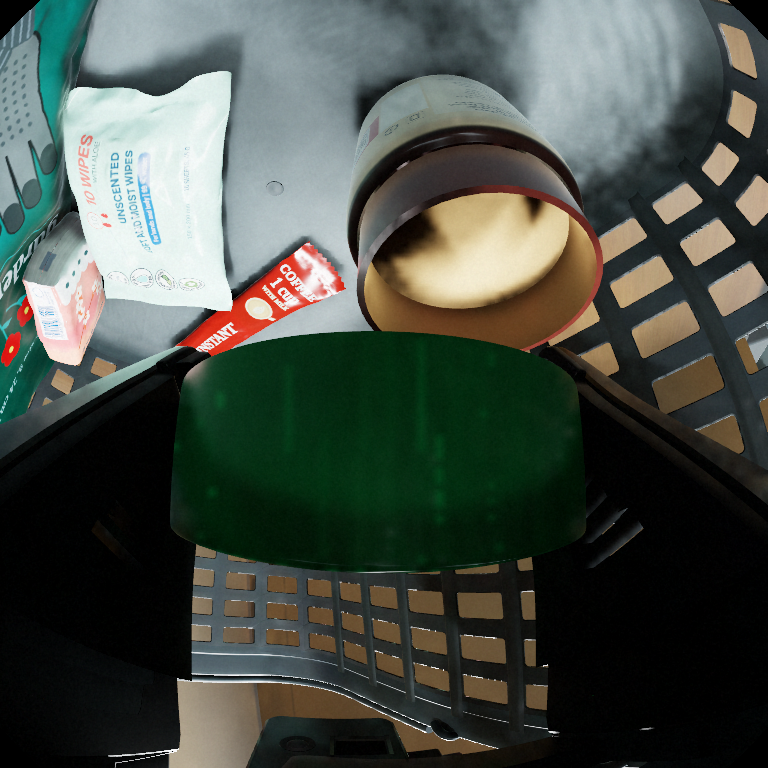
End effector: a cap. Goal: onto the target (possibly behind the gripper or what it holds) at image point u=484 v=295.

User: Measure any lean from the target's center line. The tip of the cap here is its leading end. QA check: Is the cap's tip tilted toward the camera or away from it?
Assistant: The tip is tilted 9° toward the camera.
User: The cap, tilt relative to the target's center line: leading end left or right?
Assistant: Right
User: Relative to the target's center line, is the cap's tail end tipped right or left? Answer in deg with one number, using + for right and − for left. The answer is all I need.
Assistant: -3
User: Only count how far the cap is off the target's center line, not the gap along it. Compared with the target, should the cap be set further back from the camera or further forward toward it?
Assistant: Further back
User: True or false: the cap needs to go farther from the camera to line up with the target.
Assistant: True
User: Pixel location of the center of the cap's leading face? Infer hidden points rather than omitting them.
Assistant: (379, 418)
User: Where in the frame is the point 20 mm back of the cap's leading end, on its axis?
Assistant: (378, 532)
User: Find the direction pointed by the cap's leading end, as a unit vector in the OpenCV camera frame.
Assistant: [0.01, -0.95, 0.32]
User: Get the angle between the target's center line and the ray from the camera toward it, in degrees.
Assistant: 49°
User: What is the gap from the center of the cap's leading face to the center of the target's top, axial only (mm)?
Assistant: 30.7 mm
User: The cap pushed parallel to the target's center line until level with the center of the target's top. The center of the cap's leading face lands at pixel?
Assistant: (379, 289)
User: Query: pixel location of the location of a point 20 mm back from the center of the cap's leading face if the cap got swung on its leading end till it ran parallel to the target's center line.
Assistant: (379, 532)
